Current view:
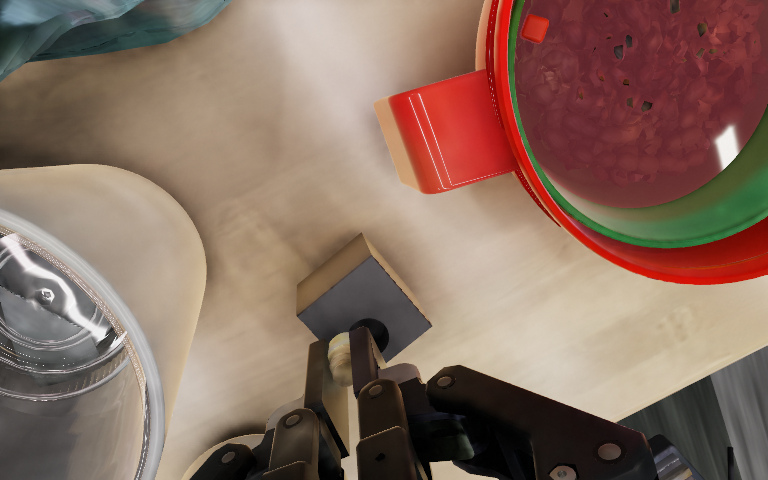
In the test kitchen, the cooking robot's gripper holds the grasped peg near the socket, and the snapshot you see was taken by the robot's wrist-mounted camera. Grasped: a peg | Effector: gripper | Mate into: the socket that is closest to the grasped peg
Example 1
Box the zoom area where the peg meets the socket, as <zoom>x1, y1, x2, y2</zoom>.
<zoom>290, 260, 430, 400</zoom>
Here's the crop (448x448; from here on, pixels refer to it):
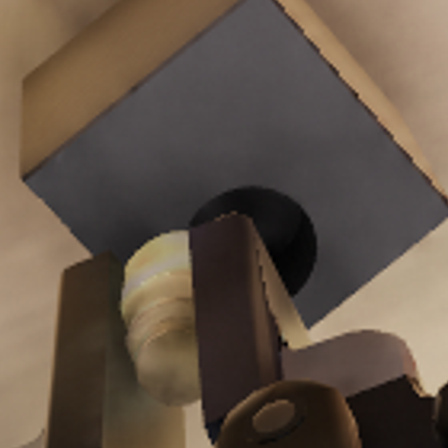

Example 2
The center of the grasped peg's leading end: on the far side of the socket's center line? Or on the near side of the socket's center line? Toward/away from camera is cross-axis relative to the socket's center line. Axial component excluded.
near side

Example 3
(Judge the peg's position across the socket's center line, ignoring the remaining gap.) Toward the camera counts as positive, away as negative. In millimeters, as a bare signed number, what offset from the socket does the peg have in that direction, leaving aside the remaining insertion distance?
2.5
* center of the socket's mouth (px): (249, 251)
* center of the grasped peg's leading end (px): (183, 284)
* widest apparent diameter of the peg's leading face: 123 px
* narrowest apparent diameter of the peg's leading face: 114 px
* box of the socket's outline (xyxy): [181, 187, 317, 313]
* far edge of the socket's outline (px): (263, 312)
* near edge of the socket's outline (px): (235, 188)
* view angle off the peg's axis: 24°
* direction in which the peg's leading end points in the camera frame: [-0.03, -0.22, 0.97]
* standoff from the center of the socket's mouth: 9.9 mm
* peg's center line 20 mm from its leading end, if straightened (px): (199, 368)
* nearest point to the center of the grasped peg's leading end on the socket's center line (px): (259, 286)
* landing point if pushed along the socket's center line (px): (177, 248)
